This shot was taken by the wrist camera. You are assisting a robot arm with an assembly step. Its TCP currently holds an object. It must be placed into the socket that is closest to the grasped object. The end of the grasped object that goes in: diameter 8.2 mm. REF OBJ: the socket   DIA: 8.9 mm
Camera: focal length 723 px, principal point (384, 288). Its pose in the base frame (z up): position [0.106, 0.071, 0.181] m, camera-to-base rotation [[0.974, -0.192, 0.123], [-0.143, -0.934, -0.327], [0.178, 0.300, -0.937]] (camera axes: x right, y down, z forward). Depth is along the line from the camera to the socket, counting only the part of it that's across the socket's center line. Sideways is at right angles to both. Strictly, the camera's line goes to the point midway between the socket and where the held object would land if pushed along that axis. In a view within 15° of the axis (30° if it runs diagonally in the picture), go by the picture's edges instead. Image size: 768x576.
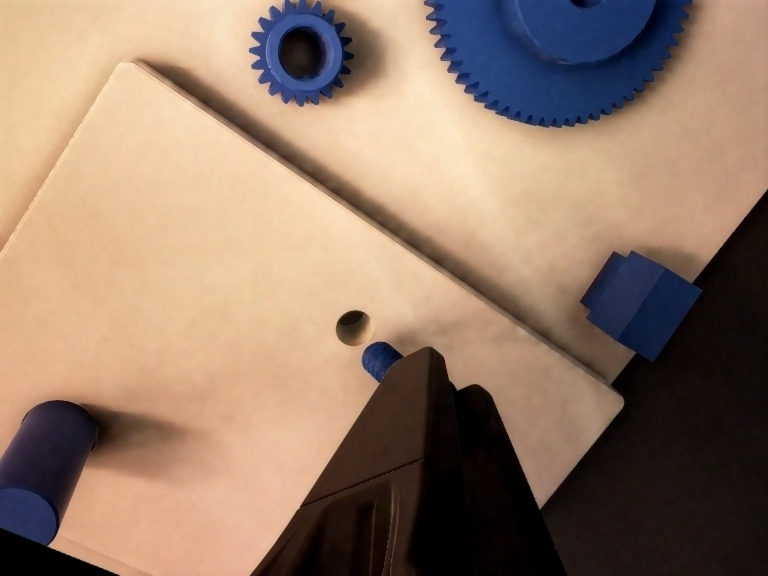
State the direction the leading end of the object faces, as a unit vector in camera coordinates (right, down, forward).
[-0.41, -0.28, 0.87]
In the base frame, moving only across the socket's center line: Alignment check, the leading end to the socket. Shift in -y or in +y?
+y
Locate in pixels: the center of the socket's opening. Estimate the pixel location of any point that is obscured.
(355, 328)
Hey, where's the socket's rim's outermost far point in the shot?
(361, 344)
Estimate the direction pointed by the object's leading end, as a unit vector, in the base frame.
[-0.24, 0.03, -0.97]
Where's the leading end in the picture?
(376, 356)
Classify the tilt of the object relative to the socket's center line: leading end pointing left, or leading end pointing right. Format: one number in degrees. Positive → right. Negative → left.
-13
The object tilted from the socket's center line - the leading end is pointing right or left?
left
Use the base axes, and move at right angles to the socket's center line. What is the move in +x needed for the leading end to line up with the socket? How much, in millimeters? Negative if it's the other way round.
-3.5
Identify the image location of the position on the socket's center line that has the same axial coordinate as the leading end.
(358, 337)
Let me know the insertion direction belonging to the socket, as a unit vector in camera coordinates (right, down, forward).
[-0.18, -0.30, 0.94]
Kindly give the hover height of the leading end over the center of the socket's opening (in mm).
6.2 mm
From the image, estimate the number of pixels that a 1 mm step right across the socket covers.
4.2
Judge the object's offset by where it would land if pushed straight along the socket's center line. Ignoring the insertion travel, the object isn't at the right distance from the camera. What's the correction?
Bring it closer to the camera.
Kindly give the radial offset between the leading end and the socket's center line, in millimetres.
6.6 mm
